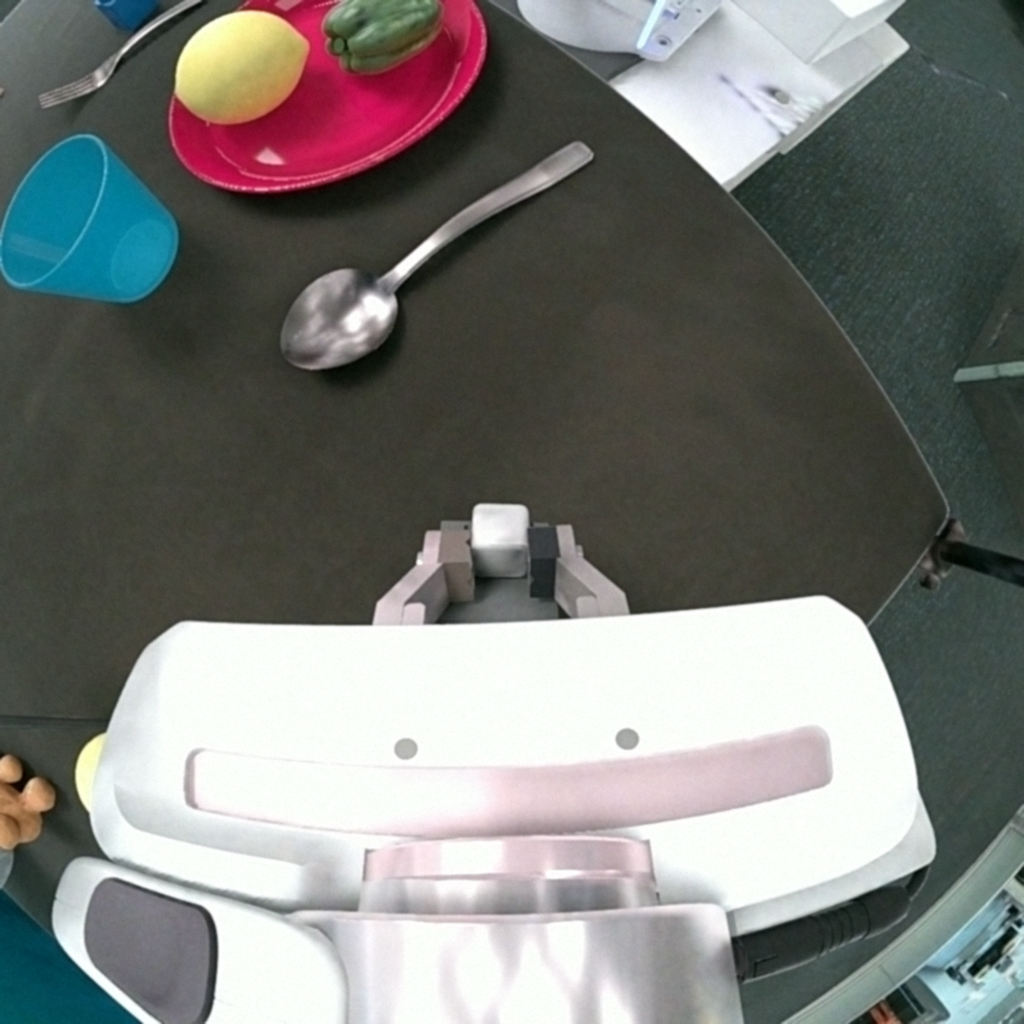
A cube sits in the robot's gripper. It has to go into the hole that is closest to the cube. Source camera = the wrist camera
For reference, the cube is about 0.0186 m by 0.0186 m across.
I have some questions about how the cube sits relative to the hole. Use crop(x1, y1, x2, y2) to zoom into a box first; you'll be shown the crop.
crop(430, 480, 570, 620)
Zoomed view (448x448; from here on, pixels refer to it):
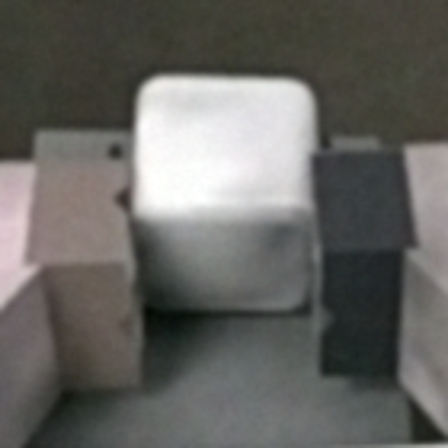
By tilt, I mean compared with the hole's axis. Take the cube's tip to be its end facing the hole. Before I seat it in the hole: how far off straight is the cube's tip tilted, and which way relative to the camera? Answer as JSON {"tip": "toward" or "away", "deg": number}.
{"tip": "away", "deg": 9.7}
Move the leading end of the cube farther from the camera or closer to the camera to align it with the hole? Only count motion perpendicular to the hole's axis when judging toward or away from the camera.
Farther
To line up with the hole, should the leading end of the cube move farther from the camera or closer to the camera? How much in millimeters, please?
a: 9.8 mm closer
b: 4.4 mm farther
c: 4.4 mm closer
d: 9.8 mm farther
b
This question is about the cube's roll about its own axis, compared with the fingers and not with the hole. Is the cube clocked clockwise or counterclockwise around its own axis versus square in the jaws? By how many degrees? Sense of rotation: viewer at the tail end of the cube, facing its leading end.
1.4° clockwise
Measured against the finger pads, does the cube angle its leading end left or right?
Left
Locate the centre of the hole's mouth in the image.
(237, 241)
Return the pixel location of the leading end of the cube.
(221, 247)
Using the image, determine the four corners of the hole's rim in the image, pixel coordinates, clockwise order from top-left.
(136, 170), (335, 174), (347, 317), (129, 314)
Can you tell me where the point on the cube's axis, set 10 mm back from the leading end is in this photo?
(224, 190)
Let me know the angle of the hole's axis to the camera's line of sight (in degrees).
46.5
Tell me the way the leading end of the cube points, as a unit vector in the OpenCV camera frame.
[-0.05, 0.66, 0.75]
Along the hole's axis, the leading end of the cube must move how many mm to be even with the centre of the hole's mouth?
3.2 mm
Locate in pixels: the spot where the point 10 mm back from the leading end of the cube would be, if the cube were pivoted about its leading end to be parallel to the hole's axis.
(223, 179)
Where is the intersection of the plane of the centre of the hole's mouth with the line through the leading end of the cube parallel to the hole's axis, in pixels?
(220, 267)
